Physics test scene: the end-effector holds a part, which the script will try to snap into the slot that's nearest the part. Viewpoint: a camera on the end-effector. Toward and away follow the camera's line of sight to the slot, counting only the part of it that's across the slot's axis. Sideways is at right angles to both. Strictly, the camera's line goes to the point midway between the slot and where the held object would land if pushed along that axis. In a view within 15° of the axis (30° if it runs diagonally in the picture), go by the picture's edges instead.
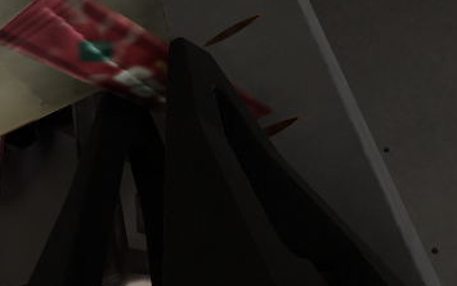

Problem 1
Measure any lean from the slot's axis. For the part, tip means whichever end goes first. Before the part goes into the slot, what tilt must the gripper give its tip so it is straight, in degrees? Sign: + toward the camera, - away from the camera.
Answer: -6°
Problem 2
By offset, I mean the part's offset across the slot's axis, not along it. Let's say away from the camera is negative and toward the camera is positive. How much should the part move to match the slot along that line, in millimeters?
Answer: +3 mm
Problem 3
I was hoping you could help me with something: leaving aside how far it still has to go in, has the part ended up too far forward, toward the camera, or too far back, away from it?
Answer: back
